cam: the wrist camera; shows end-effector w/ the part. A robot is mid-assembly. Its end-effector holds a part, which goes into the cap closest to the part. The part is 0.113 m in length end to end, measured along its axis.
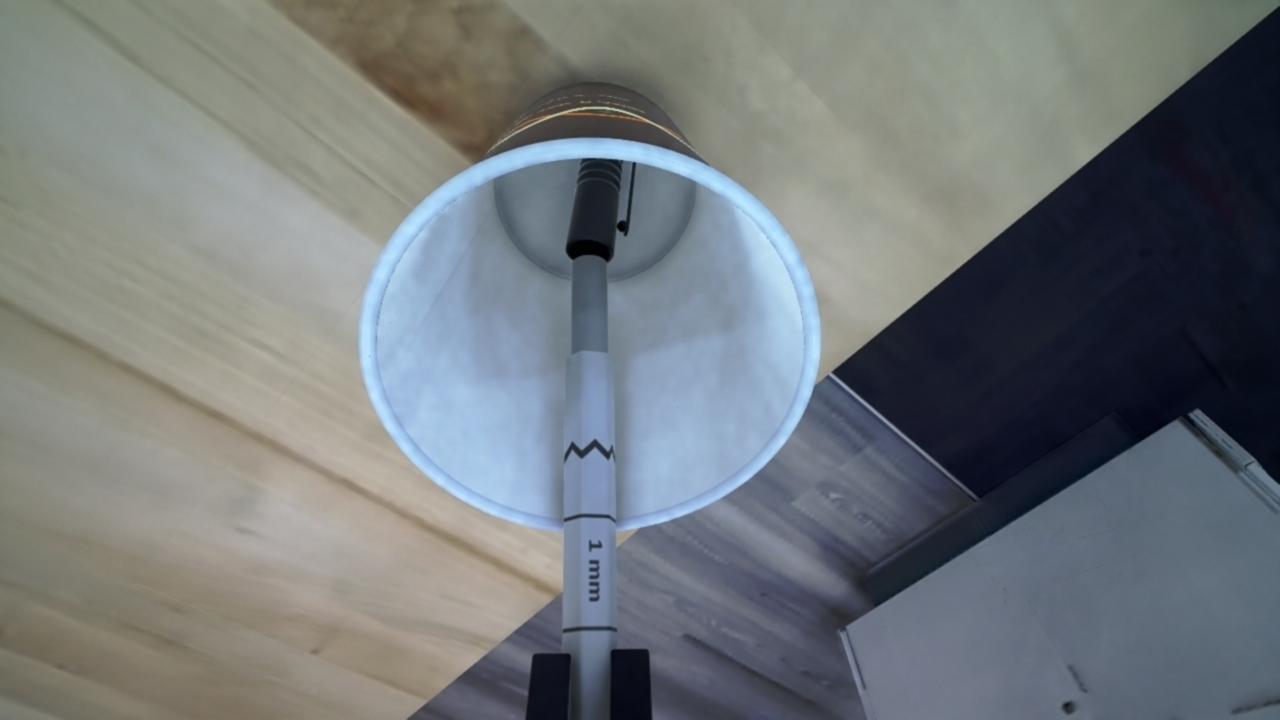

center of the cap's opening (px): (589,253)
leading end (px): (589,264)
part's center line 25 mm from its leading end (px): (589,353)
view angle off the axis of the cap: 57°
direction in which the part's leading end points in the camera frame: [-0.03, -0.90, 0.43]
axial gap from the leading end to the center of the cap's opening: 3.1 mm
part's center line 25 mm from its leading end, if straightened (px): (577,353)
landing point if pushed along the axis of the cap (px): (590,254)

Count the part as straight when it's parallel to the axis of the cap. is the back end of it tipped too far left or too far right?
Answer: right

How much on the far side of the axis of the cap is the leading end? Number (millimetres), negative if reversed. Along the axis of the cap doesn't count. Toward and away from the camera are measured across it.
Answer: 0.5

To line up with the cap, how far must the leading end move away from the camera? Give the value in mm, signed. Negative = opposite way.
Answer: -0.5

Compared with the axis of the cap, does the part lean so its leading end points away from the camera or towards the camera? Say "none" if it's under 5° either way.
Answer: none

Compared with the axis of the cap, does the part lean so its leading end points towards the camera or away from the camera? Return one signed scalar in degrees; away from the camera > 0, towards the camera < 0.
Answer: 1
